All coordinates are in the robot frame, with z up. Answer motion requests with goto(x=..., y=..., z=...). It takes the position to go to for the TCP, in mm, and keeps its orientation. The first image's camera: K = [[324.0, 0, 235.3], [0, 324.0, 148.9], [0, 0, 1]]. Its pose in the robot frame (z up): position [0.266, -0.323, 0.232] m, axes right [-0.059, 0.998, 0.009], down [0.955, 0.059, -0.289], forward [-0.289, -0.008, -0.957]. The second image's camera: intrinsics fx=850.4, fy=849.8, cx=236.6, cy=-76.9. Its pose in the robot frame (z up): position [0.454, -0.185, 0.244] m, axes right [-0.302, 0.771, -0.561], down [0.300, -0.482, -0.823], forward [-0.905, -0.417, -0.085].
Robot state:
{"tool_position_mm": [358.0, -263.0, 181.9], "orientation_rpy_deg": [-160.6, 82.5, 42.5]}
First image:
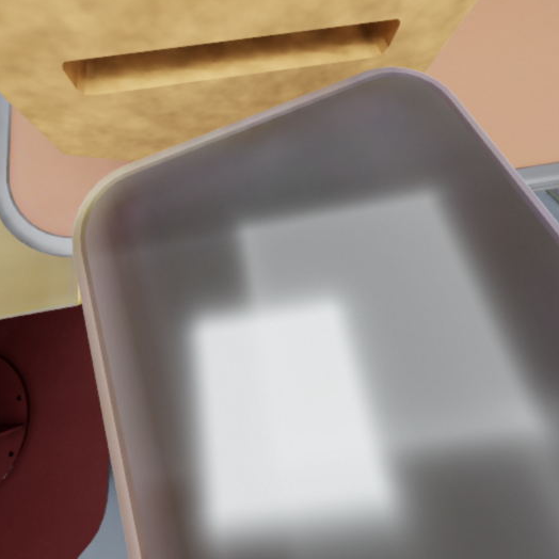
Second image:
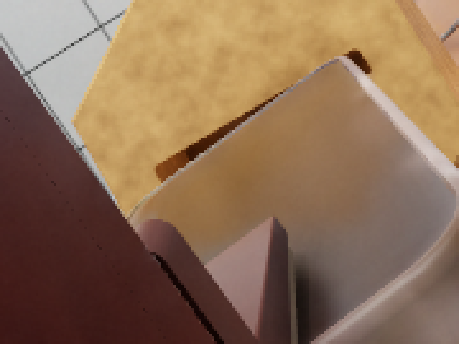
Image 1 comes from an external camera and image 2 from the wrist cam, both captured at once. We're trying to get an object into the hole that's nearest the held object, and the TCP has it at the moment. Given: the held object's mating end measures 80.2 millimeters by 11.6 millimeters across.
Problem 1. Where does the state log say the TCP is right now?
[358.0, -263.0, 181.9]

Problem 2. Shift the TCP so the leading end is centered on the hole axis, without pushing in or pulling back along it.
goto(x=357.9, y=-262.5, z=182.0)

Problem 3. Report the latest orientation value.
[-160.6, 82.5, 42.5]

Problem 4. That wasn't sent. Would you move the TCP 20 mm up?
goto(x=358.0, y=-263.0, z=201.9)
